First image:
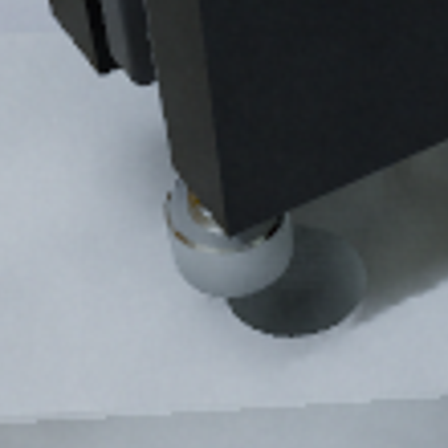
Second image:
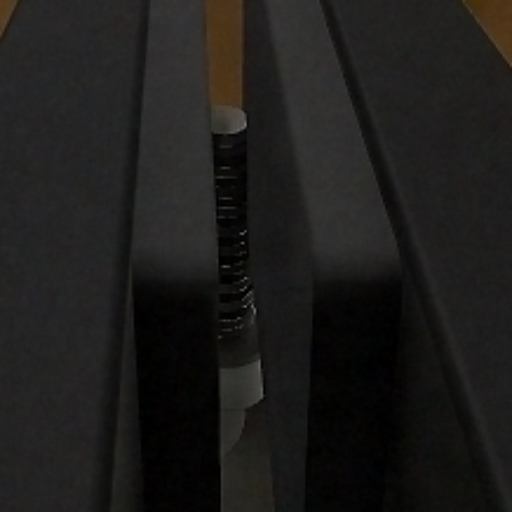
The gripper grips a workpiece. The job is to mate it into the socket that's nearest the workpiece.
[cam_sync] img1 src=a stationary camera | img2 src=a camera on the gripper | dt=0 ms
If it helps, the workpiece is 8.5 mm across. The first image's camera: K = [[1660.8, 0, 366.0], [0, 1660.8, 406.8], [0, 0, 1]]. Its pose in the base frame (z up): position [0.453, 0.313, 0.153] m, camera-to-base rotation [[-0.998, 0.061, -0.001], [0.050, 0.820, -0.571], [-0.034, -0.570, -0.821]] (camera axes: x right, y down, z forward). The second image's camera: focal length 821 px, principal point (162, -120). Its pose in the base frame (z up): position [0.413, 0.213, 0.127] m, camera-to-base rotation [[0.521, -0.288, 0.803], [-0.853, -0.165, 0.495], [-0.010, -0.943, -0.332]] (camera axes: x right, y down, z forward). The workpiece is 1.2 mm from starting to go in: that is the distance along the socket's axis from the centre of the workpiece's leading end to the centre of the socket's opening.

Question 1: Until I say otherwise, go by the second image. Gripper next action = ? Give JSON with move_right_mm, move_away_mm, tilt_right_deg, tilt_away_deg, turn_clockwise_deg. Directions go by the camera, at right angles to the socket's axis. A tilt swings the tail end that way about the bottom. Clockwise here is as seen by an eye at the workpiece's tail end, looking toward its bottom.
{"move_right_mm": -3.6, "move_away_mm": -2.9, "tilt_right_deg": 1, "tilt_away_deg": 0, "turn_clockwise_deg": 0}
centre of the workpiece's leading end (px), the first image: (233, 253)
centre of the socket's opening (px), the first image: (294, 280)
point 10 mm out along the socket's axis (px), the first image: (283, 184)
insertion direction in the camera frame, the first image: [0.03, 0.57, 0.82]
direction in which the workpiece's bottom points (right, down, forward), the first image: [0.03, 0.55, 0.83]
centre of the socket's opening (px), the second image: (185, 407)
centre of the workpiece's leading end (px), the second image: (226, 369)
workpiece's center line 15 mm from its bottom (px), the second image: (225, 233)
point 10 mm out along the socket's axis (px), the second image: (185, 318)
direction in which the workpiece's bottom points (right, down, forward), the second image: [0.03, 0.95, 0.32]
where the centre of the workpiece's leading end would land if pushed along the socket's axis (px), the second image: (226, 379)
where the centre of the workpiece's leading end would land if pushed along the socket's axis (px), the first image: (235, 264)
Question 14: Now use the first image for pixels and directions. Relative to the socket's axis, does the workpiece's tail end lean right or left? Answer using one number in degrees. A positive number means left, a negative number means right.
0
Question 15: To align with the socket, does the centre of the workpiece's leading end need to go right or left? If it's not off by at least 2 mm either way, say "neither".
right
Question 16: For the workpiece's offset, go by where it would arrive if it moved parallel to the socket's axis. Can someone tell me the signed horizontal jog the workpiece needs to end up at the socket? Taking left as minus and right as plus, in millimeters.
+4 mm
